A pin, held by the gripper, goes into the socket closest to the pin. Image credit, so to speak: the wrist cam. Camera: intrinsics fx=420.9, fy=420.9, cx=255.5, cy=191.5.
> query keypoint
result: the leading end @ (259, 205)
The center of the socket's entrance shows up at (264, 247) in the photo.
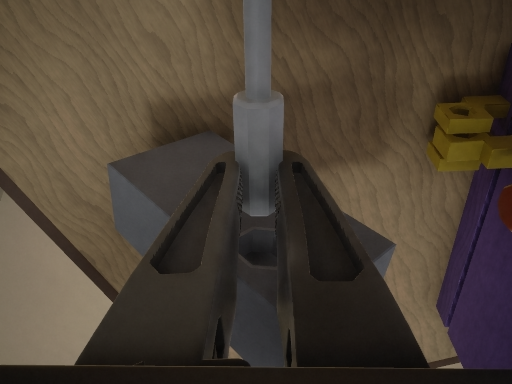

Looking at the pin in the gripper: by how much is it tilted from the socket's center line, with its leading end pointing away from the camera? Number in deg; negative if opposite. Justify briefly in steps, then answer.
If it were straight, the pin would be seen about 53° from end-on
It's seen about 55° from end-on
Its rear end leans 55 - 53 = 2° further from the camera, so its leading end points nearer to the camera
Final answer: -2

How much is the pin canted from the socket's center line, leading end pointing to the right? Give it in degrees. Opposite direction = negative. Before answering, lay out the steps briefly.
Leading end at (259, 205)
50 mm back along its center line: (257, 13)
If it were straight, that would be at (282, 16)
The difference has a component of 26.0 px to the left
At about 4.71 px/mm, that's 26.0 / 4.71 = 5.5 mm
Its rear end leans asin(5.5 / 50) = 6° that way, so its leading end points to the right
Final answer: 6

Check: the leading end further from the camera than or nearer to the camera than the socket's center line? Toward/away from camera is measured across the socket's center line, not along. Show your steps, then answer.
Leading end at (259, 205), socket at (264, 247)
Gap along the axis ≈ 20.0 mm
Pushed straight in, it lands at (253, 257)
Its miss has a component of 12.1 px nearer to the camera
Scale that way ≈ 2.21 px/mm
Offset = 12.1 / 2.21 = 5.5 mm
Final answer: nearer

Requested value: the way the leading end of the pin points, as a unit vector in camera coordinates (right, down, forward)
[0.01, 0.84, 0.54]

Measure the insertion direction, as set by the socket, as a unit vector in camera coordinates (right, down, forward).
[-0.09, 0.82, 0.57]

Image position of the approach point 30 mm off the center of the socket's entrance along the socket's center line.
(275, 166)

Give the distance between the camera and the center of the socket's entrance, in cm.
13.4 cm

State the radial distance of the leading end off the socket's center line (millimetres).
6.2
